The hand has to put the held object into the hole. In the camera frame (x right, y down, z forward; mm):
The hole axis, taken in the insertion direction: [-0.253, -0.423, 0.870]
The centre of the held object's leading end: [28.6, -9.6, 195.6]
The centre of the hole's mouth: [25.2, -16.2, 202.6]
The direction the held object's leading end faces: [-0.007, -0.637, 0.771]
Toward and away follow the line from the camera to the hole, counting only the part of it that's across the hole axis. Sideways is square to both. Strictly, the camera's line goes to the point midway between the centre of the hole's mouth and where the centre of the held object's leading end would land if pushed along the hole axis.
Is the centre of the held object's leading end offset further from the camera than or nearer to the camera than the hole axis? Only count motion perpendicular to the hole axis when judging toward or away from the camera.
Further
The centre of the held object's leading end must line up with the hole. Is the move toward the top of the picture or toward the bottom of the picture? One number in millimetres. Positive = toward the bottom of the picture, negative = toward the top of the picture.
-1.3
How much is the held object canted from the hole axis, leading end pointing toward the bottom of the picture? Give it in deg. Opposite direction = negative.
-20
